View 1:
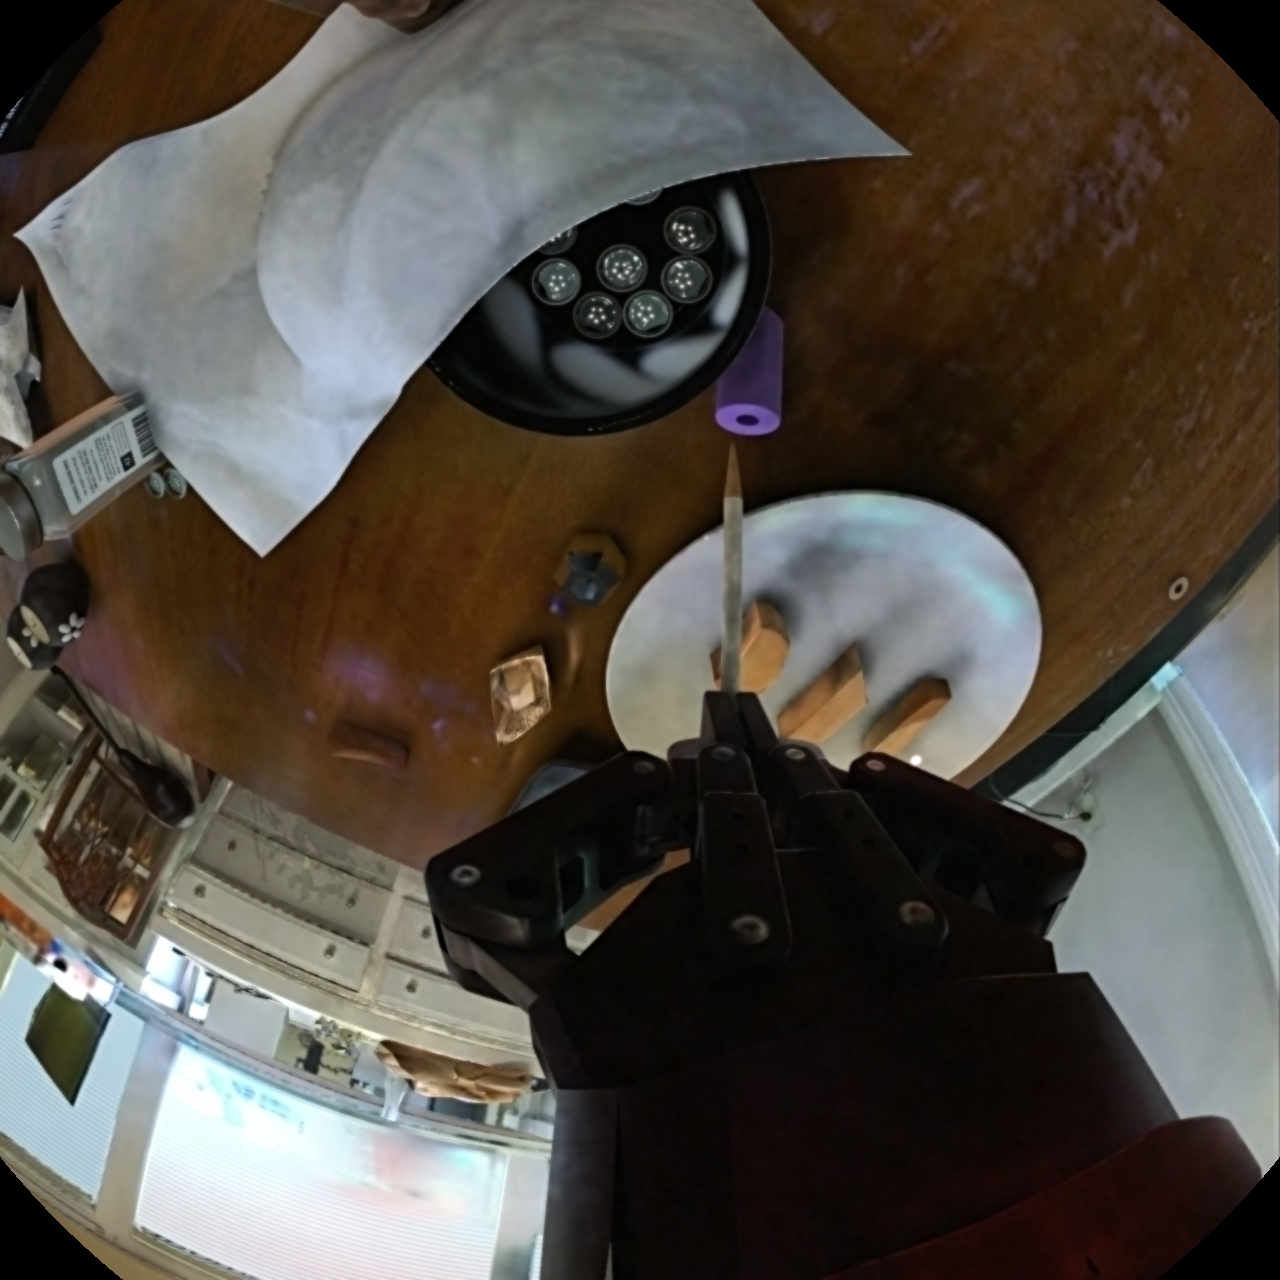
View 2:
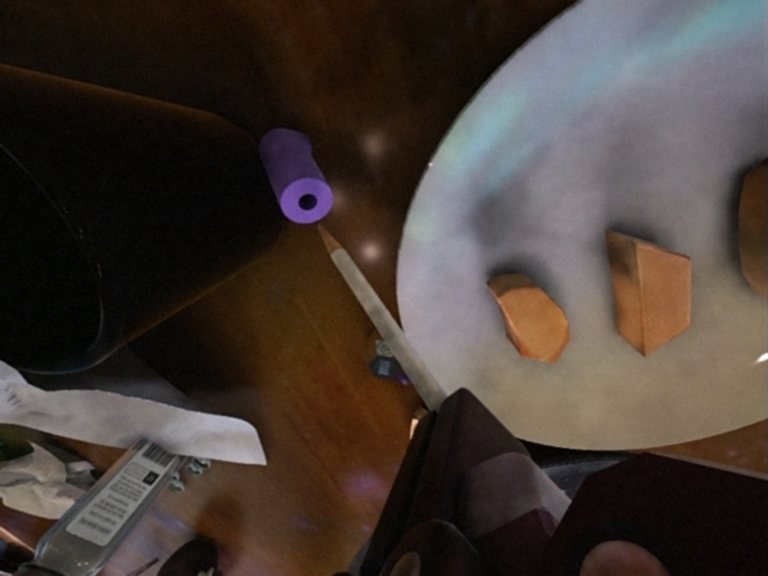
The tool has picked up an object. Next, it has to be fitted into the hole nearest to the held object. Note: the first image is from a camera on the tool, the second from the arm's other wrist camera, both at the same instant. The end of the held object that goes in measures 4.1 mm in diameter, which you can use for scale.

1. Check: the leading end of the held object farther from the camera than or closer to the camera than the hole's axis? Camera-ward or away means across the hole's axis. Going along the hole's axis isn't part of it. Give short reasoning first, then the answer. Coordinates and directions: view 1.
View 1: leading end at [732, 437], hole at [747, 420]
View 2: leading end at [316, 221], hole at [307, 202]
Let g be the gap along the axis, d the offset away from view 1's camera, and s the offset to the right in view 1
s ≈ -4.3 mm
In view 1 it looks 6.1 mm out along the axis: 0.88 g + 0.48 d + 0.01 s = 6.1
In view 2 it looks -0.4 mm across the axis (right is positive): 0.67 d + 0.75 s = -0.4
Solving: g = 4.7 mm, d = 4.2 mm
Answer: farther
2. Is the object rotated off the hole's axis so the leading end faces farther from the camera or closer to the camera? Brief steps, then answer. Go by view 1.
If it were straight, the object would be seen about 63° from end-on
It's seen about 67° from end-on
Its tail end leans 67 - 63 = 4° farther from the camera, so its leading end points closer to the camera
Answer: closer
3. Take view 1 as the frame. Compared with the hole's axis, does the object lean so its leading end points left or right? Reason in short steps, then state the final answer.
Leading end at [732, 437]
50 mm back along its center line: [732, 592]
If it were straight, that would be at [718, 590]
The difference has a component of 13.5 px right
At about 3.35 px/mm, that's 13.5 / 3.35 = 4.0 mm
Its tail end leans asin(4.0 / 50) = 5° that way, so its leading end points left
Answer: left
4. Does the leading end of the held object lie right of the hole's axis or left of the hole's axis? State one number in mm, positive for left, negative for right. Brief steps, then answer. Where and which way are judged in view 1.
Leading end at [732, 437], hole at [747, 420]
Gap along the axis ≈ 4.7 mm
Pushed straight in, it lands at [733, 425]
Its miss has a component of 13.6 px left
Scale that way ≈ 3.15 px/mm
Offset = 13.6 / 3.15 = 4.3 mm
Answer: 4.3
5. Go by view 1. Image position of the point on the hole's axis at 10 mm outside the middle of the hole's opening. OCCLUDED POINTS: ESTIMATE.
[745, 448]
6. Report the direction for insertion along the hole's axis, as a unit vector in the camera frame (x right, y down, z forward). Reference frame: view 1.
[0.12, -0.99, 0.09]
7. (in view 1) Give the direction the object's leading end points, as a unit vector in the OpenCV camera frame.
[0.04, -1.00, 0.05]
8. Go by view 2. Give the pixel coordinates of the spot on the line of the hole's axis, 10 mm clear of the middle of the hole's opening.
[315, 218]
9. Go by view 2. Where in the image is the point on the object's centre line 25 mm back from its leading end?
[343, 262]
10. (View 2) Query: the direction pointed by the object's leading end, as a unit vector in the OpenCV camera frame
[-0.52, -0.70, 0.49]
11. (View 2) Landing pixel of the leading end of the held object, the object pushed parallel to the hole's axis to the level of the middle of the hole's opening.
[312, 214]
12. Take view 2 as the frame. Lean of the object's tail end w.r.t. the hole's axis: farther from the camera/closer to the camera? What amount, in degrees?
1° closer
